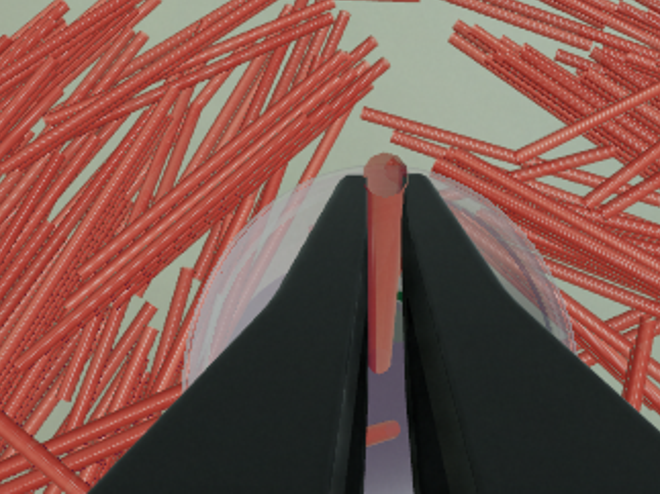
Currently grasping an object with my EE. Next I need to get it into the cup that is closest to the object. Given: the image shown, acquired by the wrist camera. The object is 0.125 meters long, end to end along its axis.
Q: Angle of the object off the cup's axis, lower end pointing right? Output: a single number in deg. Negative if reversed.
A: 0.1

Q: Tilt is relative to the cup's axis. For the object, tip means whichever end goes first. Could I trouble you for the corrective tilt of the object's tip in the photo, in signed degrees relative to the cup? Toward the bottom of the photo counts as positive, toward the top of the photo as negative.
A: -3.3°

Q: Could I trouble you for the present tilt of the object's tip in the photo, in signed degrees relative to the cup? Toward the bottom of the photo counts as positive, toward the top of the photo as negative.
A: +3.3°
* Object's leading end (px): (379, 360)
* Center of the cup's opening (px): (381, 360)
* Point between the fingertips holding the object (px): (384, 211)
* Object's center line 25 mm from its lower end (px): (379, 339)

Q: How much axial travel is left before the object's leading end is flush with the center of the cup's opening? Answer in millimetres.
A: Hard to tell when looking along the axis: roughly 0 to 17 mm. A side view would help.
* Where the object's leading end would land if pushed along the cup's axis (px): (379, 361)
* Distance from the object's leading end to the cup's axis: 1 mm
